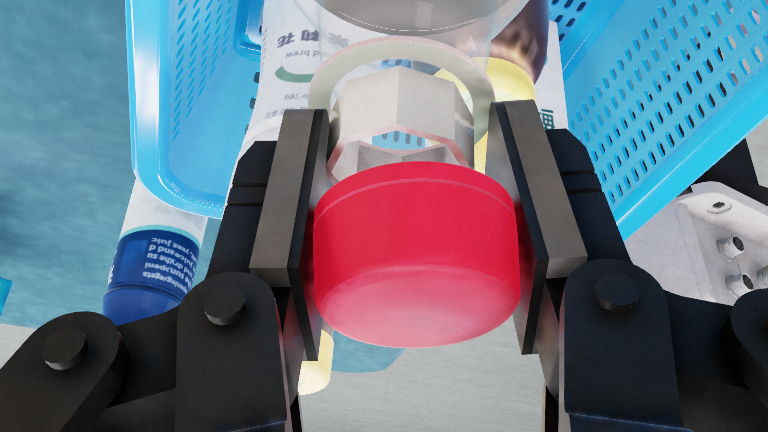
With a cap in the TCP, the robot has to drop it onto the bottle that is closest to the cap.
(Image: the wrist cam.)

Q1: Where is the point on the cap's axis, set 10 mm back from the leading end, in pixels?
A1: [416, 277]
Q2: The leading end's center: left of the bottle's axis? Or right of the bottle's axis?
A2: Right
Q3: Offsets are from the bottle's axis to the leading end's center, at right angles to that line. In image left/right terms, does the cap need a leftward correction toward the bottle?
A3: Yes
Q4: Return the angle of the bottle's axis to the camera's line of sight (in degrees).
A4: 54
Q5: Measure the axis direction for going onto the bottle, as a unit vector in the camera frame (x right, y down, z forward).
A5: [0.05, -0.84, 0.54]
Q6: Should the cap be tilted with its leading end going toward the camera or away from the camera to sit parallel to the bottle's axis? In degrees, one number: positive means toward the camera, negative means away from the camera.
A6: -1
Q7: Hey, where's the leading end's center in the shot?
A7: [413, 219]
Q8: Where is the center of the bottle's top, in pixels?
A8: [397, 173]
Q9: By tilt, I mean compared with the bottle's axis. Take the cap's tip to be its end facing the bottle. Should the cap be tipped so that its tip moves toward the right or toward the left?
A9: Its tip should move toward the right.
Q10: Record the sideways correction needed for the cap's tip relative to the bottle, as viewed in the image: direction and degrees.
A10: Right, 4°
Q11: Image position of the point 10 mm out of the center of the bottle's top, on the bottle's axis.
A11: [395, 224]
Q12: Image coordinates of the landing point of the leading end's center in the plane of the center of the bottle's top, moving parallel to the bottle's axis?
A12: [415, 161]
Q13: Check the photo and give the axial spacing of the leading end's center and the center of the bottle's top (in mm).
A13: 11.1
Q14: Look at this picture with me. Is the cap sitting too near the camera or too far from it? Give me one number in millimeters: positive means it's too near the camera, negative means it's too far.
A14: +3.5 mm
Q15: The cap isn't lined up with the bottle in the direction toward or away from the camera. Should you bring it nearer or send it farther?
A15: Farther
